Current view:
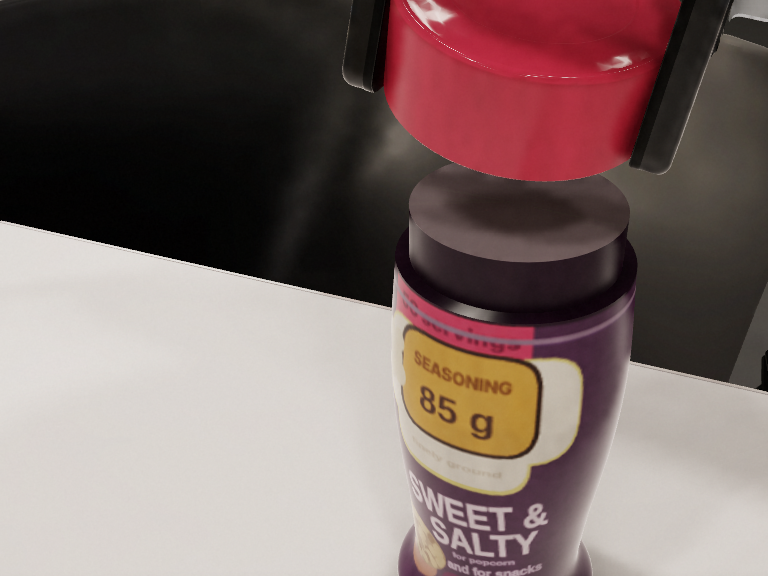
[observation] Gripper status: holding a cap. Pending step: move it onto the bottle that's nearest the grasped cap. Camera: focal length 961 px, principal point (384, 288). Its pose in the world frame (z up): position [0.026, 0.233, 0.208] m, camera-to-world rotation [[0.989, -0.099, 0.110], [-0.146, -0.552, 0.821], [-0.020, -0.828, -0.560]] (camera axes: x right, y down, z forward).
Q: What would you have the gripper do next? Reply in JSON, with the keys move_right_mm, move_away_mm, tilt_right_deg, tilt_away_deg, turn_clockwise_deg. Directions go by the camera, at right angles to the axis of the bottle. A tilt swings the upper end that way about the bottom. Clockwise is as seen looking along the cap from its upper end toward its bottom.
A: {"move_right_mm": 1.2, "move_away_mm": -2.9, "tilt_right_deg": -7, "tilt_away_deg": 12, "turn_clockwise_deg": 0}
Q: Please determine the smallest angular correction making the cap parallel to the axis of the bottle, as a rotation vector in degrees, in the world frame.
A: [-14, -3, 0]
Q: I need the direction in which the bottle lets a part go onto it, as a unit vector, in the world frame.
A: [0.00, 0.00, -1.00]
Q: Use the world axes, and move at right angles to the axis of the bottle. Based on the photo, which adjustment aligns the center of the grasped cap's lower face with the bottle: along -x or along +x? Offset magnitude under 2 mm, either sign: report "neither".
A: neither
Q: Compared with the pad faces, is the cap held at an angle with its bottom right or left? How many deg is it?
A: 0.6 degrees left
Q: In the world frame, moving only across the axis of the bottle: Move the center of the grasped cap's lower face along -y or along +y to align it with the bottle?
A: -y
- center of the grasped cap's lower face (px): (518, 93)
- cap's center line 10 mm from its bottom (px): (528, 45)
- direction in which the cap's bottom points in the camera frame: [-0.07, 0.68, 0.73]
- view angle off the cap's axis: 55.4 degrees
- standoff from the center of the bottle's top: 21.2 mm
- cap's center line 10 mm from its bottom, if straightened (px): (522, 39)
